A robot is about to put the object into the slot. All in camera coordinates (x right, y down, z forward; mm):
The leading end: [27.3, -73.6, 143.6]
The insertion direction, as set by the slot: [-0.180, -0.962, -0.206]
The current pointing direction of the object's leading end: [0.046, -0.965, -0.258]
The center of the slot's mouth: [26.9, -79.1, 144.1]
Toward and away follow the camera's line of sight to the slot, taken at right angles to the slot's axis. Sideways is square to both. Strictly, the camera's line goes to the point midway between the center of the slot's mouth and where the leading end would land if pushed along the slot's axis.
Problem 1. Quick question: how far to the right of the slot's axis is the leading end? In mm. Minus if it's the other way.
0
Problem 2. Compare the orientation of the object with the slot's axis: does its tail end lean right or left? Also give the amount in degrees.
left, 13 degrees
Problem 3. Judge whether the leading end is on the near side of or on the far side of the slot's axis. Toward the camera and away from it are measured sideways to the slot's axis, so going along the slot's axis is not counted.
near side
